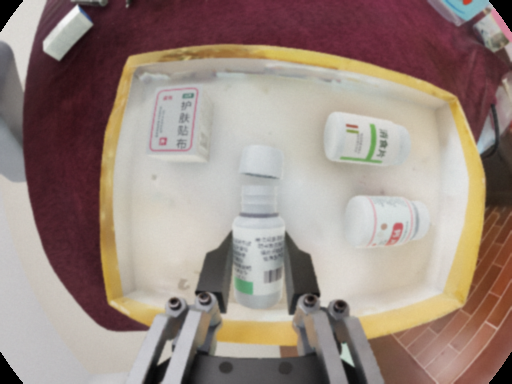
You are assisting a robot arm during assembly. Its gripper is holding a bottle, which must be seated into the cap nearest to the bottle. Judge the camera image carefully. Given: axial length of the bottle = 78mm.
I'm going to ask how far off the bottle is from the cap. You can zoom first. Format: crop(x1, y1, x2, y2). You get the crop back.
crop(170, 140, 340, 310)
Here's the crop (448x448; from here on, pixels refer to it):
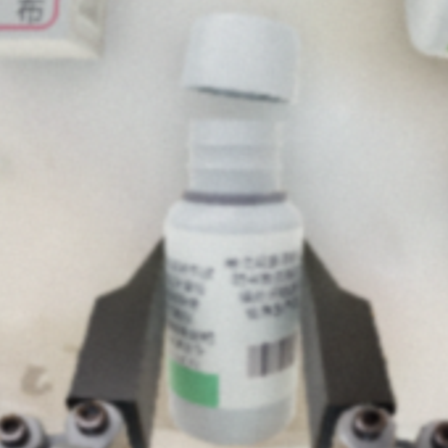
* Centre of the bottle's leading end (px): (234, 121)
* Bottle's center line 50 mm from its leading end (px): (233, 322)
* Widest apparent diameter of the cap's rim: 106 px
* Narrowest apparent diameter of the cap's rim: 7 px
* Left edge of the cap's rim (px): (185, 87)
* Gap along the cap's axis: 0.0065 m
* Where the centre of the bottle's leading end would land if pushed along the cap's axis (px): (238, 94)
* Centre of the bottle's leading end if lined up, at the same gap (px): (234, 121)
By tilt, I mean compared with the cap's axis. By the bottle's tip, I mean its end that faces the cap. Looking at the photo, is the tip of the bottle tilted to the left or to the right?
To the left.
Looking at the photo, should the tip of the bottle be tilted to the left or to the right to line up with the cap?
To the right.
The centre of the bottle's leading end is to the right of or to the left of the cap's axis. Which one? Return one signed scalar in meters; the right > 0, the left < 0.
0.0000
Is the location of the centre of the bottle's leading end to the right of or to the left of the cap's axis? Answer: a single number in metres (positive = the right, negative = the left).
0.0000
